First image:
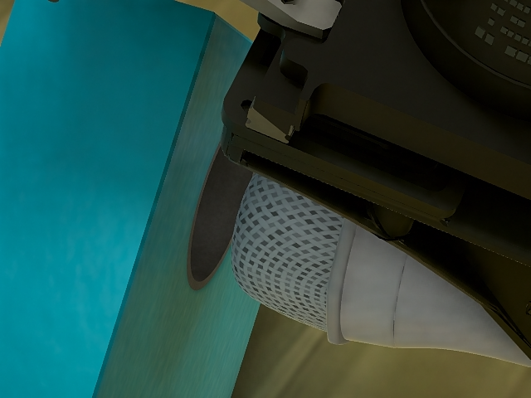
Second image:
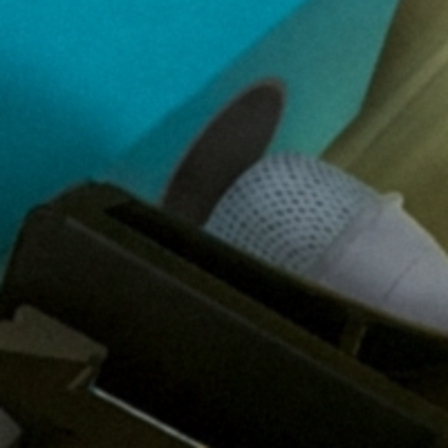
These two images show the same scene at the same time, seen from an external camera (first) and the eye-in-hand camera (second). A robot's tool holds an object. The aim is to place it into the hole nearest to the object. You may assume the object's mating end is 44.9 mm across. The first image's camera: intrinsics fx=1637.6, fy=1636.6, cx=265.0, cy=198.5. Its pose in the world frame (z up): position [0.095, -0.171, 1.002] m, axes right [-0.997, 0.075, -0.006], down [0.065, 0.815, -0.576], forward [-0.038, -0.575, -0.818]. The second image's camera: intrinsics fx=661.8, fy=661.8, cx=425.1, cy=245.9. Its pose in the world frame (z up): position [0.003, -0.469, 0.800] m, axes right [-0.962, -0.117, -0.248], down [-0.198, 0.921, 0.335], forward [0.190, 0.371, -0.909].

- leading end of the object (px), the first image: (248, 218)
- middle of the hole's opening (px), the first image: (225, 195)
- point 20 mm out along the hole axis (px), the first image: (297, 217)
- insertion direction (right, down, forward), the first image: [-0.93, -0.29, 0.21]
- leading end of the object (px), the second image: (241, 199)
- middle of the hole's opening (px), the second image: (224, 164)
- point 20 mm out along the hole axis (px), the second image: (287, 208)
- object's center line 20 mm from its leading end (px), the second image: (301, 246)
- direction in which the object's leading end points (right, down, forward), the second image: [-0.80, -0.60, 0.08]
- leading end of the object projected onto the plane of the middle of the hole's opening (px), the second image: (214, 180)
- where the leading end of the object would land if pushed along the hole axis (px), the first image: (218, 208)
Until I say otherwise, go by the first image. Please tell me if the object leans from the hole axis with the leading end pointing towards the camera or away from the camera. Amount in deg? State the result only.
4° away
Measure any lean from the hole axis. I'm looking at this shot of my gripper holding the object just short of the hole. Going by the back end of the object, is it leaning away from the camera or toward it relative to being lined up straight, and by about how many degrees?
Toward the camera, 4°
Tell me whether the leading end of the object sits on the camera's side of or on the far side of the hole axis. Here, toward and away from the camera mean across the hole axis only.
camera's side
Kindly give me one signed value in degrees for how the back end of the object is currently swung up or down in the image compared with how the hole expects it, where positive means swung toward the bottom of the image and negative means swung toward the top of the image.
-2°
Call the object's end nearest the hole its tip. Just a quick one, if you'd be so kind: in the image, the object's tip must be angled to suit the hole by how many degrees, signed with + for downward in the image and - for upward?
-2°
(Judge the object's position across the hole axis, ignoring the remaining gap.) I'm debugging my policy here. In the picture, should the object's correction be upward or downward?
Upward
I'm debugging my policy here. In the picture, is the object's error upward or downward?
Downward
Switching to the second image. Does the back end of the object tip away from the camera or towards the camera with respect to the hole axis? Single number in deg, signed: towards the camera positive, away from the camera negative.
4
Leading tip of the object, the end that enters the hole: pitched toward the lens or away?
Away
